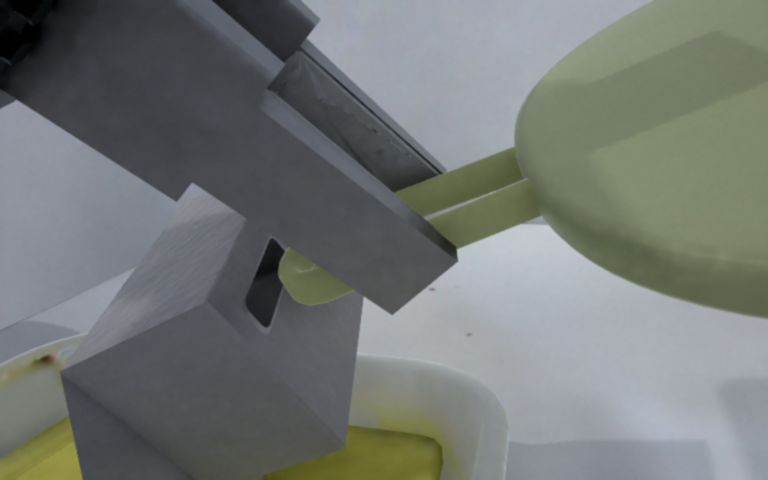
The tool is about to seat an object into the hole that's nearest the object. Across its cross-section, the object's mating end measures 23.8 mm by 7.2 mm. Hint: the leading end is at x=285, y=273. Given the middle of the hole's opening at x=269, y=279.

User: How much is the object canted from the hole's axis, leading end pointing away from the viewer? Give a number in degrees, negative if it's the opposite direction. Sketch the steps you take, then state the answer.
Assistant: If it were straight, the object would be seen about 61° from end-on
It's seen about 63° from end-on
Its back end leans 63 - 61 = 2° away from the viewer, so its leading end points toward the viewer
Final answer: -2
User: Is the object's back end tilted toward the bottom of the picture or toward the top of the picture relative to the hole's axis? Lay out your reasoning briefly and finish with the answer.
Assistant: Leading end at x=285, y=273
50 mm back along its center line: x=512, y=183
If it were straight, that would be at x=506, y=169
The difference has a component of 15.8 px toward the bottom of the picture
At about 5.43 px/mm, that's 15.8 / 5.43 = 2.9 mm
Its back end leans asin(2.9 / 50) = 3° that way, so its leading end points toward the top of the picture
Final answer: Down
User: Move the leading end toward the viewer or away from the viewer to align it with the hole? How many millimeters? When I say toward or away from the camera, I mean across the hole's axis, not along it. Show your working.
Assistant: Leading end at x=285, y=273, hole at x=269, y=279
Gap along the axis ≈ 3.9 mm
Pushed straight in, it lands at x=270, y=280
Its miss has a component of 0.6 px away from the viewer
Scale that way ≈ 2.46 px/mm
Offset = 0.6 / 2.46 = 0.2 mm
Final answer: Toward, 0.2 mm
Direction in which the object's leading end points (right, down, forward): [-0.90, 0.35, 0.27]
